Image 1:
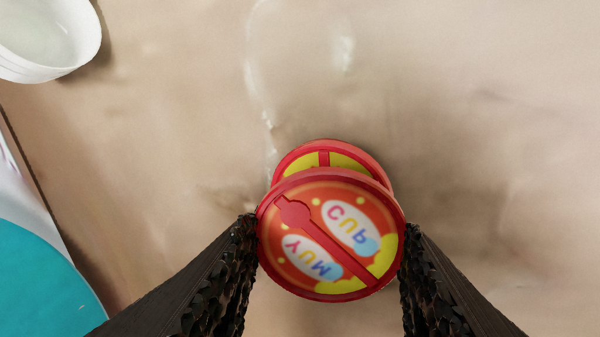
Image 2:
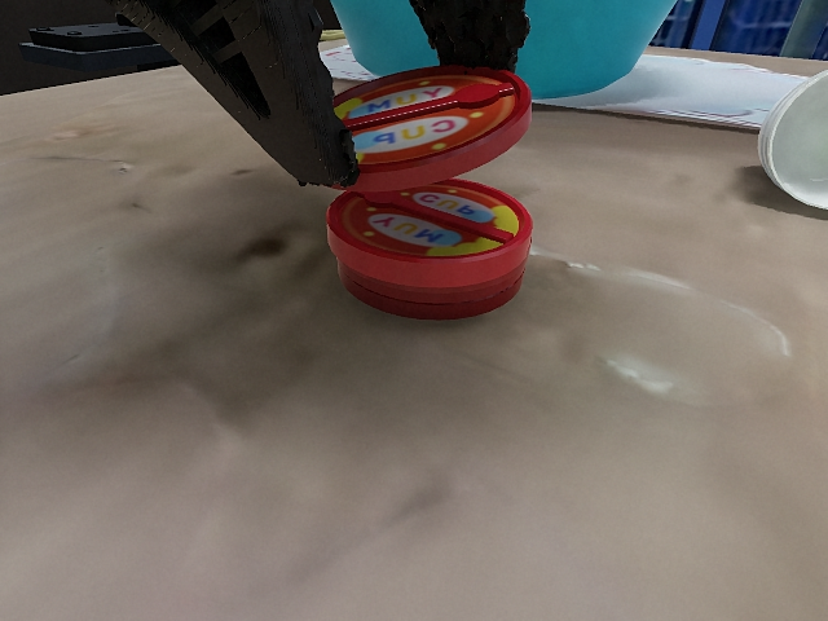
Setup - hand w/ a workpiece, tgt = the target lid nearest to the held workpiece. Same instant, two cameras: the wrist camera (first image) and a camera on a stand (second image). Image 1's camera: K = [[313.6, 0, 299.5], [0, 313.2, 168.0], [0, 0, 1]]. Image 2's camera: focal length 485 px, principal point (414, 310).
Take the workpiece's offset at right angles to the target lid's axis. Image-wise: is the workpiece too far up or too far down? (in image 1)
Too far down

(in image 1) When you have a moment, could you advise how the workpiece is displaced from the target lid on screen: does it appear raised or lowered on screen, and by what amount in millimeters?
Lowered, 1.1 mm

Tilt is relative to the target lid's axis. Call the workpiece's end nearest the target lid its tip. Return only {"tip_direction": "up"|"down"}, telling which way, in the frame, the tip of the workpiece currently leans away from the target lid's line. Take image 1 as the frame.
{"tip_direction": "up"}

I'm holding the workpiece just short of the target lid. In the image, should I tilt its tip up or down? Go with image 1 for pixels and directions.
Down

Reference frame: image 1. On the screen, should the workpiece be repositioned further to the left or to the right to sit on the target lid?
It should be repositioned further to the left.

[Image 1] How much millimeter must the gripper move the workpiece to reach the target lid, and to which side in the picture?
6.4 mm to the left

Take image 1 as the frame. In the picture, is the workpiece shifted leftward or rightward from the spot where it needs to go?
It's shifted rightward.

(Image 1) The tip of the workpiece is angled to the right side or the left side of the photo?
It is angled to the left side.

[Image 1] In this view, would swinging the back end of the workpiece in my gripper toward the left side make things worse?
No

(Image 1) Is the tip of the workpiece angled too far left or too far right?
Too far left
